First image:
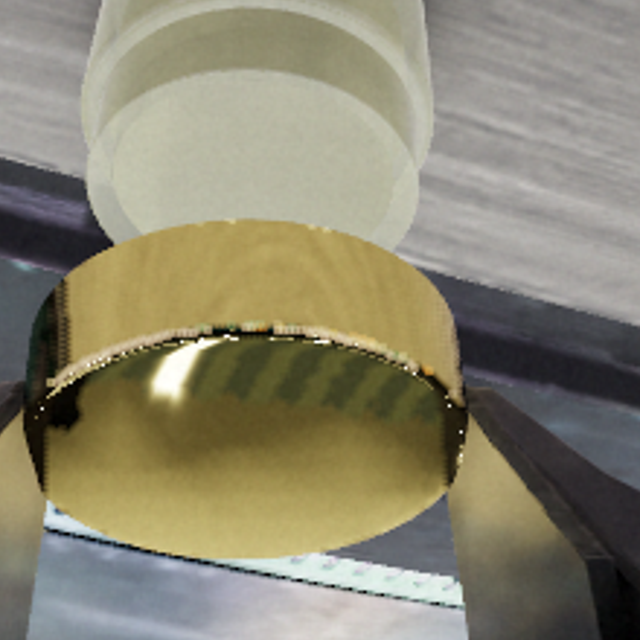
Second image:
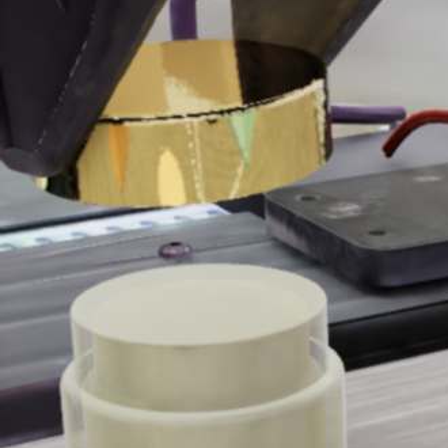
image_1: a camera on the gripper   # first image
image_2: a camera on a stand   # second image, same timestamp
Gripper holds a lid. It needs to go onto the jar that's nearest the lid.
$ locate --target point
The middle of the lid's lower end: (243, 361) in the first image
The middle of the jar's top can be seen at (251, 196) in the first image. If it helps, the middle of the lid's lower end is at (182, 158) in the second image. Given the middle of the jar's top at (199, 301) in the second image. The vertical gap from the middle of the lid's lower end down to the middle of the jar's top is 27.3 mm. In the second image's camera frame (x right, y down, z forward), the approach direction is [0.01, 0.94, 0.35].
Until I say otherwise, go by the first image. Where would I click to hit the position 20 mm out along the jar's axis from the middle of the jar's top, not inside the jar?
(244, 307)
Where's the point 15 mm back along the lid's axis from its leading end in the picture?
(245, 462)
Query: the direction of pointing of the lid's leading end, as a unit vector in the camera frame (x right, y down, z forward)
[-0.01, -0.75, 0.66]
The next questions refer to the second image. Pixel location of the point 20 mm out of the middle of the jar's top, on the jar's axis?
(193, 198)
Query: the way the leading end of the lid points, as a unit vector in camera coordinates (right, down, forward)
[0.04, 0.91, 0.40]
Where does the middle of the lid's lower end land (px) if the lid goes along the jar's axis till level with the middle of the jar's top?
(190, 299)
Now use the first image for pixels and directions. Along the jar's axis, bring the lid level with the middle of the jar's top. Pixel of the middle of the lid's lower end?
(253, 206)
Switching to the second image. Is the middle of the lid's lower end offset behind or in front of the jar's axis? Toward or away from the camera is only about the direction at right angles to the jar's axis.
behind
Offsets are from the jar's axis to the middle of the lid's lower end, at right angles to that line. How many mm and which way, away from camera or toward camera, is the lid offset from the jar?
1 mm away from the camera.
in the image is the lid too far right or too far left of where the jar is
too far left
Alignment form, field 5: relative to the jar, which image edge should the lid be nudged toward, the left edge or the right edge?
Right edge
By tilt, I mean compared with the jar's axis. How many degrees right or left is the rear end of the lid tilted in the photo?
3° left.
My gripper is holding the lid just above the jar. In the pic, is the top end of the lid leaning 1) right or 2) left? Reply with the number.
2
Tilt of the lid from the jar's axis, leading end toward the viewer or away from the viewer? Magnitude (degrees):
away, 3 degrees
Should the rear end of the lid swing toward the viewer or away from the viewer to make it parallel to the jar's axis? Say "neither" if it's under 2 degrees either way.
away
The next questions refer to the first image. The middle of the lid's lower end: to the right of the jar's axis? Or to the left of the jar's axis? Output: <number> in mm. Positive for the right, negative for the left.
0
